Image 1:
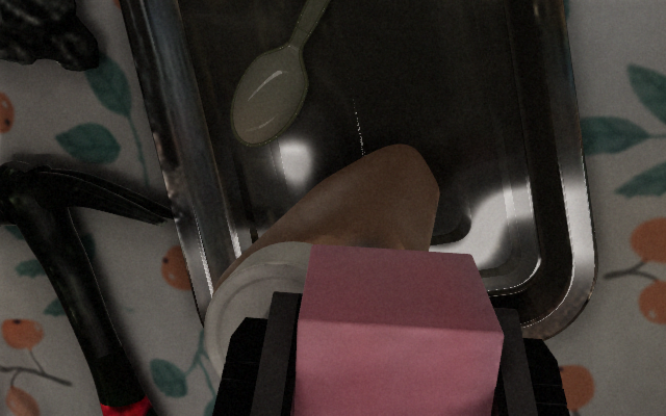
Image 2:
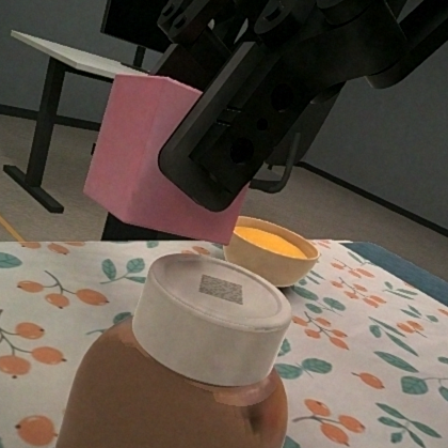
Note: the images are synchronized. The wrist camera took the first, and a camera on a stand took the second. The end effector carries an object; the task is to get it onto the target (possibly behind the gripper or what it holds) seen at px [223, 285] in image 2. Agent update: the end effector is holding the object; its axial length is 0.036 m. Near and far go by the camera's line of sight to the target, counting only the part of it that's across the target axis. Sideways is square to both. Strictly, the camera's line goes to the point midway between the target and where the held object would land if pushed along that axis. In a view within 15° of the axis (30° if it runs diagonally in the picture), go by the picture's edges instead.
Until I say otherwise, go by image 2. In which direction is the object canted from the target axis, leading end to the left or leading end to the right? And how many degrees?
Right, 1°

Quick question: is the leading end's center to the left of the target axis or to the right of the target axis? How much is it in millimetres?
Left, 24.6 mm

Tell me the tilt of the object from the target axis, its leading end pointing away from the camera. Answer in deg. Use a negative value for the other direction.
-10

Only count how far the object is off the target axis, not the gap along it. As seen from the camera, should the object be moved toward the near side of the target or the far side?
near

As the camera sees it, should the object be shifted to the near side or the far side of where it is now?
the near side

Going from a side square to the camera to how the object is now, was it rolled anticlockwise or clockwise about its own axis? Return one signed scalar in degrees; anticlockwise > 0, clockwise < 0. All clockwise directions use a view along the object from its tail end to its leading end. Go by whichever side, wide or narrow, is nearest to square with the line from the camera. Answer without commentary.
+27
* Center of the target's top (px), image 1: (280, 342)
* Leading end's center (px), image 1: (386, 315)
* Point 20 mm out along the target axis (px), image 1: (257, 379)
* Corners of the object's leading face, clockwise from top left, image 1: (311, 242), (472, 252), (457, 383), (306, 374)
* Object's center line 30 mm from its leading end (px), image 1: (392, 390)
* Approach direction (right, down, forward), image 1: [0.19, -0.23, 0.96]
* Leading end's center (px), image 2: (153, 219)
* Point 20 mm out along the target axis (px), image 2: (248, 217)
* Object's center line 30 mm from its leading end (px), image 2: (184, 117)
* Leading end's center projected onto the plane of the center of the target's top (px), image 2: (146, 239)
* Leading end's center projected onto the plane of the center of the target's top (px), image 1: (389, 305)
